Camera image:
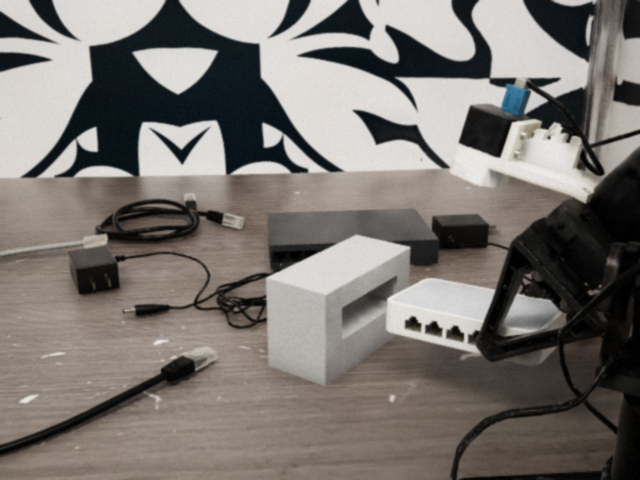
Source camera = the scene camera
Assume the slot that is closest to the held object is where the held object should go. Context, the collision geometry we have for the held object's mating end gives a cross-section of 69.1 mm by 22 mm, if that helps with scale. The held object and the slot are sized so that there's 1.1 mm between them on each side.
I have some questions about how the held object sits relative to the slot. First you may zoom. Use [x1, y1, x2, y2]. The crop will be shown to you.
[320, 150, 600, 430]
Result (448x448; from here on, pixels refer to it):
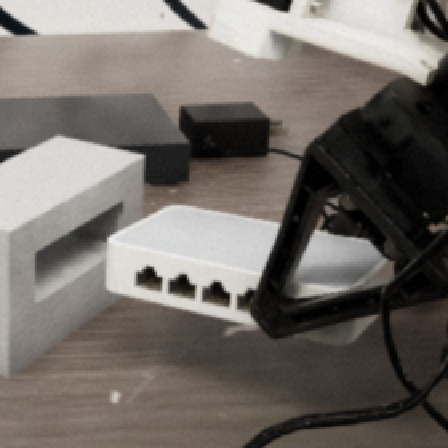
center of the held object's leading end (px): (137, 244)
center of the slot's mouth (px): (81, 250)
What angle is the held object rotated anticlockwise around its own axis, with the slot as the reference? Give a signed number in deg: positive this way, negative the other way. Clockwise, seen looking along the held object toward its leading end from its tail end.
-6
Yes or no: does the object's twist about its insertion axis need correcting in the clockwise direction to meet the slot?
No
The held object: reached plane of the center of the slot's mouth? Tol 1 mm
no
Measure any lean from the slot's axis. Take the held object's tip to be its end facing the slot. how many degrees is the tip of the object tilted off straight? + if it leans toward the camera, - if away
+2°
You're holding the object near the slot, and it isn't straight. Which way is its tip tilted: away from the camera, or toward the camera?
toward
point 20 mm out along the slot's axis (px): (120, 261)
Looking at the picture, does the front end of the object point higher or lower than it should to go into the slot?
lower
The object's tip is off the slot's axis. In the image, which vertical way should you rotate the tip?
Up
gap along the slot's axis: 24.4 mm
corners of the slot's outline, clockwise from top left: (35, 252), (123, 200), (121, 248), (34, 305)
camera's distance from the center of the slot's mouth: 52.9 cm
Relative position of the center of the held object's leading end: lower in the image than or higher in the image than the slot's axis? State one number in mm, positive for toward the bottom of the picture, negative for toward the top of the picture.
-9.0
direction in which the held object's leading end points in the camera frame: [-0.84, -0.15, 0.53]
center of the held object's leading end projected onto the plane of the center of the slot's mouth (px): (89, 231)
